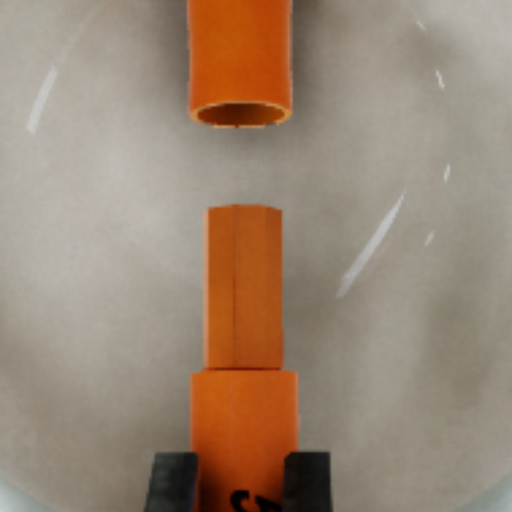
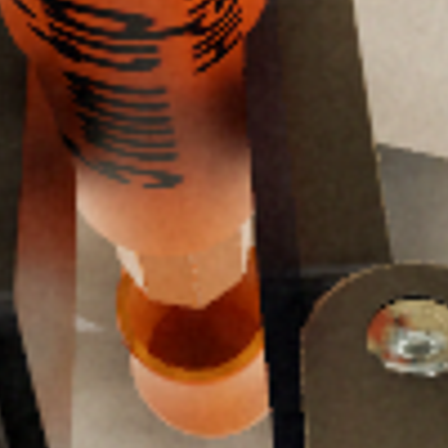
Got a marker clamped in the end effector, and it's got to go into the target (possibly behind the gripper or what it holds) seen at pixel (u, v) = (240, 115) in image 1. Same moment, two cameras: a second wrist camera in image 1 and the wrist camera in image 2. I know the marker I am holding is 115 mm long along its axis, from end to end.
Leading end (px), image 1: [242, 212]
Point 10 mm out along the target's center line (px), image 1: [241, 173]
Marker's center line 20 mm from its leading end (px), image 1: [243, 330]
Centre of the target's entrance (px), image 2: [195, 301]
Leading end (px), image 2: [185, 243]
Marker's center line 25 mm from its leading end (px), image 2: [170, 163]
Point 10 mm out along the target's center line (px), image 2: [190, 277]
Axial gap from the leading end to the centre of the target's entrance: 16.2 mm
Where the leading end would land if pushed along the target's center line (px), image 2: [194, 284]
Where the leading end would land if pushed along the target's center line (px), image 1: [241, 118]
